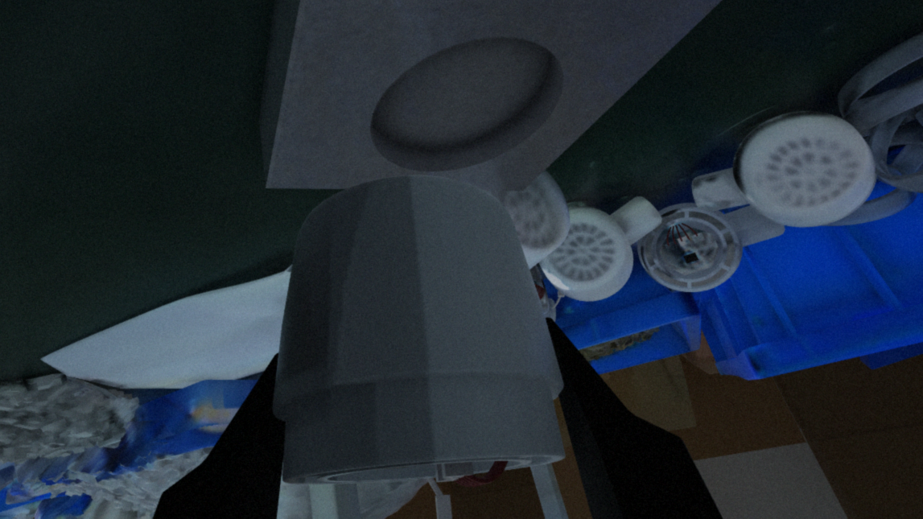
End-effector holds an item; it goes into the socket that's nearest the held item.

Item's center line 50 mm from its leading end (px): (422, 442)

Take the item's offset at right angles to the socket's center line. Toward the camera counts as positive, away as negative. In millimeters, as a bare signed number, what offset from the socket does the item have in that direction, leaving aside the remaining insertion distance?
11.2

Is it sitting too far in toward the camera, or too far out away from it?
Too far in toward the camera
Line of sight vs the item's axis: 59 degrees
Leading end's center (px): (405, 231)
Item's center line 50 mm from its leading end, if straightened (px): (453, 438)

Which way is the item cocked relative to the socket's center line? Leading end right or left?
Right

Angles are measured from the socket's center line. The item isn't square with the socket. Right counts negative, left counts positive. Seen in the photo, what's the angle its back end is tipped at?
6°
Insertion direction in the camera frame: [-0.21, -0.89, 0.41]
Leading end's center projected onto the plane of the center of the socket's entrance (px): (378, 119)
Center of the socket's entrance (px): (466, 116)
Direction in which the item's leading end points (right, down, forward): [-0.07, -0.85, 0.51]
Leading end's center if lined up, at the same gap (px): (501, 221)
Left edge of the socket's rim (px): (374, 144)

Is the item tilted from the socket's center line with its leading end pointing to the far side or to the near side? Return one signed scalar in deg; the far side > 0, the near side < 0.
8

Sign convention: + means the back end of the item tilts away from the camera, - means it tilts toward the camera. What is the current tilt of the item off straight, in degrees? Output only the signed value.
-8
